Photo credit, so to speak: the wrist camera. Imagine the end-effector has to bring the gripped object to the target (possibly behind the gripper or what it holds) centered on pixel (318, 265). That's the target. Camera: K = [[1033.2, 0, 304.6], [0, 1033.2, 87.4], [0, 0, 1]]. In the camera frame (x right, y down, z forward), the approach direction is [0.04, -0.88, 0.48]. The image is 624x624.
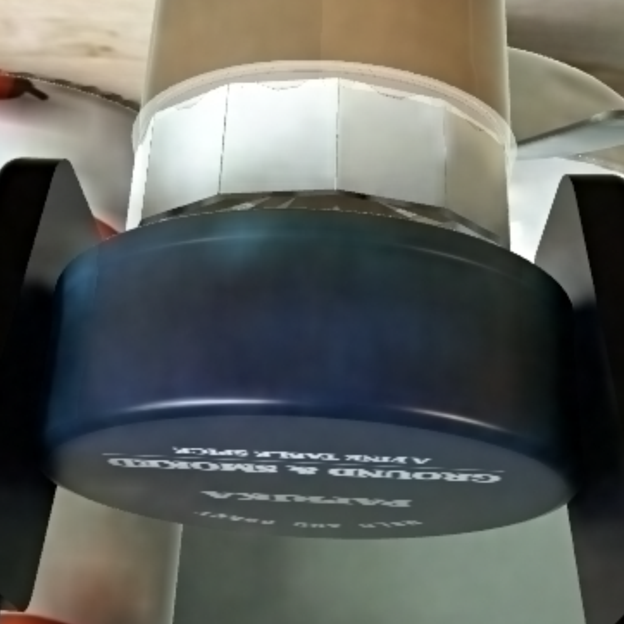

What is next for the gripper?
Tilt the gripped object's back end 5° away from the camera, pivoting on its leading end. Shift the gripped object 12.7 mm away from the camera. Then push it straight on.
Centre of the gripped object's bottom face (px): (312, 322)
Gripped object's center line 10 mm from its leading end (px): (308, 422)
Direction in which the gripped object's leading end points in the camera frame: [0.05, -0.83, 0.55]
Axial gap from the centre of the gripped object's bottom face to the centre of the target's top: 10.4 mm
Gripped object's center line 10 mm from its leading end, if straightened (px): (308, 424)
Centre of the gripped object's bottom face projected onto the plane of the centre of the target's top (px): (316, 226)
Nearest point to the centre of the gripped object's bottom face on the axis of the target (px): (315, 354)
